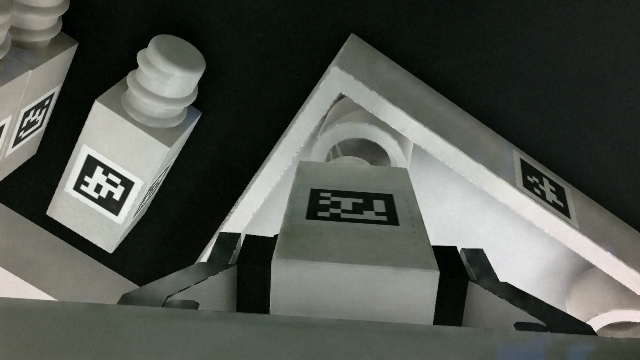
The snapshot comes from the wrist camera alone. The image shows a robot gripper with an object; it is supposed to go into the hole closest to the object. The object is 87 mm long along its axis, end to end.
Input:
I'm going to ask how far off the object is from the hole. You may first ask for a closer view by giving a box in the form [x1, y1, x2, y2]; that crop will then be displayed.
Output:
[110, 0, 470, 360]
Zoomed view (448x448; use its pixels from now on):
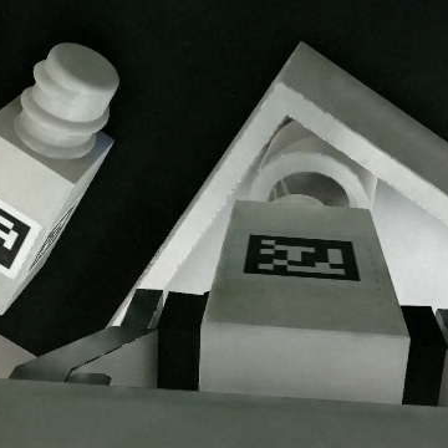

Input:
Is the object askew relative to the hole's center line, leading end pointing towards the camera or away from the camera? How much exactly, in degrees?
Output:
away, 15 deg

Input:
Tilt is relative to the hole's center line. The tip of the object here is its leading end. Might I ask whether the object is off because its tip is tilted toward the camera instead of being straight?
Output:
No

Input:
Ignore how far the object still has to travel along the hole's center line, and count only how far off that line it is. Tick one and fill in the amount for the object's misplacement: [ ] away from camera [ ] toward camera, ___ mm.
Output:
Away from camera, 3.6 mm

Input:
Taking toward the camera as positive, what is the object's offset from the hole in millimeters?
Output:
-3.6 mm

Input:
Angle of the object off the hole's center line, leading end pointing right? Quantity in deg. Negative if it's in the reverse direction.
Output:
-6

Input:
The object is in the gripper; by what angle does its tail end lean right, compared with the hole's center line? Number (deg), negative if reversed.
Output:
6

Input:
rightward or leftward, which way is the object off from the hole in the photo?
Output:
leftward

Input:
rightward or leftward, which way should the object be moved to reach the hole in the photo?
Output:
rightward
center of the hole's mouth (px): [311, 212]
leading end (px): [296, 230]
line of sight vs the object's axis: 19 deg
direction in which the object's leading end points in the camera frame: [0.04, -0.31, 0.95]
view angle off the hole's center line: 32 deg
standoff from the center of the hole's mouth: 4.8 mm
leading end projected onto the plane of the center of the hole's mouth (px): [300, 220]
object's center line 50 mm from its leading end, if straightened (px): [253, 357]
